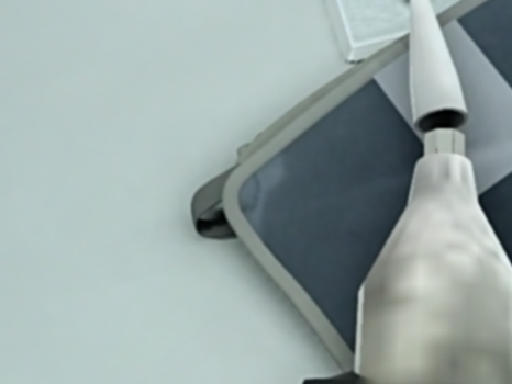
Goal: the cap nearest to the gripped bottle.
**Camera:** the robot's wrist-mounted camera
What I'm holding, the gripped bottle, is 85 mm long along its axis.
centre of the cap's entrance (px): (441, 121)
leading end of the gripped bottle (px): (444, 138)
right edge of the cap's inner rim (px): (464, 117)
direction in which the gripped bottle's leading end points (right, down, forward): [0.06, -0.92, 0.38]
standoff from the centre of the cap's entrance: 5 mm
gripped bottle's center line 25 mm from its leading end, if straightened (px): (458, 218)
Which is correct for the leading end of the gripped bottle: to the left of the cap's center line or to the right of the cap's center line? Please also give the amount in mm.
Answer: 0 mm
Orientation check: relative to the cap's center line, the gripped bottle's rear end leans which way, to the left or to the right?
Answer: left
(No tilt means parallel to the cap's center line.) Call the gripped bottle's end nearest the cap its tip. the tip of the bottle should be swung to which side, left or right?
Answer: left
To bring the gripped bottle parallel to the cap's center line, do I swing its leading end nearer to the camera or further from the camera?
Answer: nearer
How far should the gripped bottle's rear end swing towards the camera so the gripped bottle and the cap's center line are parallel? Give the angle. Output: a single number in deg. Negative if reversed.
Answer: -2
